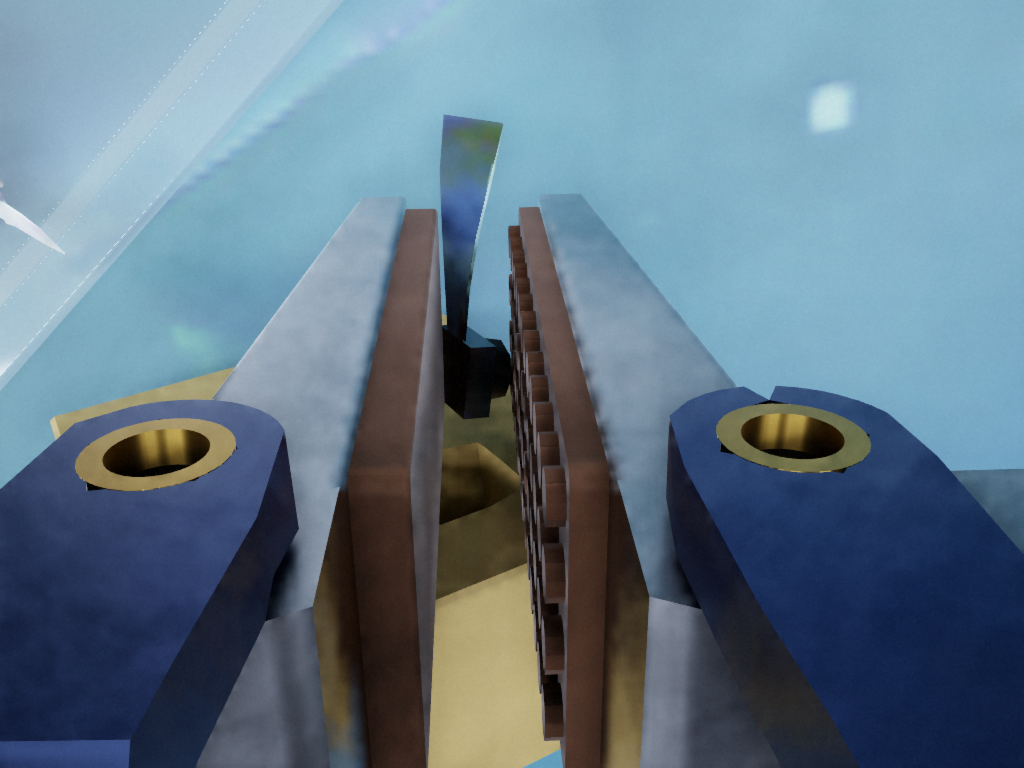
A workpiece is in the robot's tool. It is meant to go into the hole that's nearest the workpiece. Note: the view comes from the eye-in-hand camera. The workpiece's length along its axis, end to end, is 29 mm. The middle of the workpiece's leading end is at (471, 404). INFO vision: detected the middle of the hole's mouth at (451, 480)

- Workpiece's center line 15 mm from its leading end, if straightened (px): (455, 265)
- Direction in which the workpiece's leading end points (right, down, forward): [-0.09, 0.93, 0.36]
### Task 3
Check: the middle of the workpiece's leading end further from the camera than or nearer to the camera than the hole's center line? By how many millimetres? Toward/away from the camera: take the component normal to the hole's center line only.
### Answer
7.1 mm further
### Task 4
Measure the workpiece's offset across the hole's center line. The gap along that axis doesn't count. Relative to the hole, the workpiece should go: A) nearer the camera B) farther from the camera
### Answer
A
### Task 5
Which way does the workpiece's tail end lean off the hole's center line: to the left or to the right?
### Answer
Right
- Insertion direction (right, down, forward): [0.09, 0.90, 0.43]
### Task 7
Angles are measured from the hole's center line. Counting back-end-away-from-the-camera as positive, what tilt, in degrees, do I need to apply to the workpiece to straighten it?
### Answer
-3 degrees
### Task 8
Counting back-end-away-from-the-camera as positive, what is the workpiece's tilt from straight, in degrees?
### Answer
3 degrees
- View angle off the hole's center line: 60°
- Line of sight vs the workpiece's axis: 68°
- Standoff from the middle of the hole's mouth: 4.5 mm
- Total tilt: 11°
